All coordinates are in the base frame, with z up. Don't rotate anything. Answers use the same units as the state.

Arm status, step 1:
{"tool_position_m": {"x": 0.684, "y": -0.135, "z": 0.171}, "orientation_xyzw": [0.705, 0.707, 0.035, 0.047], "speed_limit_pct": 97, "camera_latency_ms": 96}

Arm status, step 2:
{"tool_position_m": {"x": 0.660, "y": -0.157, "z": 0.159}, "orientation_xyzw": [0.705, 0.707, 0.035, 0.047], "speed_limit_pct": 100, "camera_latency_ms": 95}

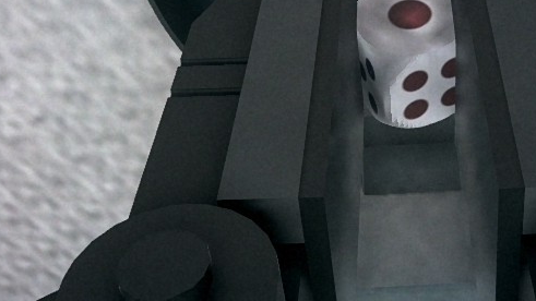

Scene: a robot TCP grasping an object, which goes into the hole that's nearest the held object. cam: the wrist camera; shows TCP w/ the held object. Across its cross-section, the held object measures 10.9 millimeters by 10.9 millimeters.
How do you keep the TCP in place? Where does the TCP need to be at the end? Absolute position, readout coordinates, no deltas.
{"x": 0.660, "y": -0.157, "z": 0.159}
